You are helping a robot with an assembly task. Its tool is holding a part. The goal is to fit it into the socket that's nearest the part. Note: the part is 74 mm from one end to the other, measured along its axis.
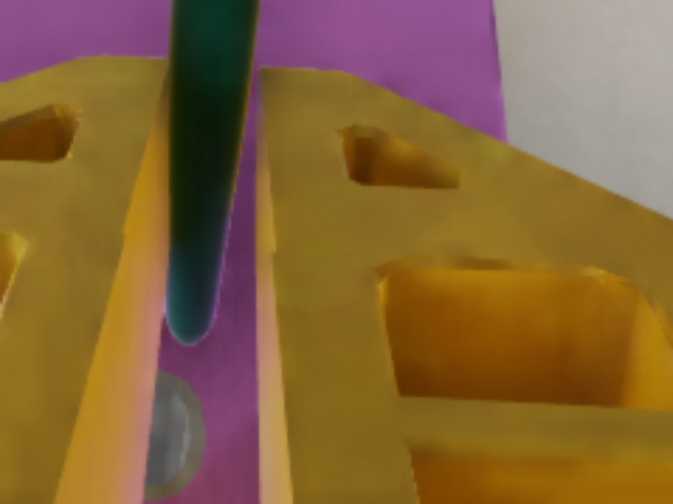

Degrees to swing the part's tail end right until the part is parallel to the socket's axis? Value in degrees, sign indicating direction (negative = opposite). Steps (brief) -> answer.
Leading end at (188, 335)
30 mm back along its center line: (214, 26)
If it were straight, that would be at (223, 14)
The difference has a component of 8.5 px left
At about 19.7 px/mm, that's 8.5 / 19.7 = 0.4 mm
Its tail end leans asin(0.4 / 30) = 1° that way, so its leading end points right
Answer: 1

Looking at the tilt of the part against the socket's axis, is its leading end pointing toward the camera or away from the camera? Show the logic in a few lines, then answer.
Leading end at (188, 335)
30 mm back along its center line: (214, 26)
If it were straight, that would be at (223, 14)
The difference has a component of 12.2 px toward the camera
At about 15.16 px/mm, that's 12.2 / 15.16 = 0.8 mm
Its tail end leans asin(0.8 / 30) = 2° that way, so its leading end points away from the camera
Answer: away

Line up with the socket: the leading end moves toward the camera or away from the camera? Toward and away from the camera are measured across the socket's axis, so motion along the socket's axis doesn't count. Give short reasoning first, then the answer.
Leading end at (188, 335), socket at (120, 429)
Gap along the axis ≈ 8.1 mm
Pushed straight in, it lands at (180, 404)
Its miss has a component of 30.5 px away from the camera
Scale that way ≈ 14.73 px/mm
Offset = 30.5 / 14.73 = 2.1 mm
Answer: toward

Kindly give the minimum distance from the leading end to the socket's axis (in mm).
4.3 mm
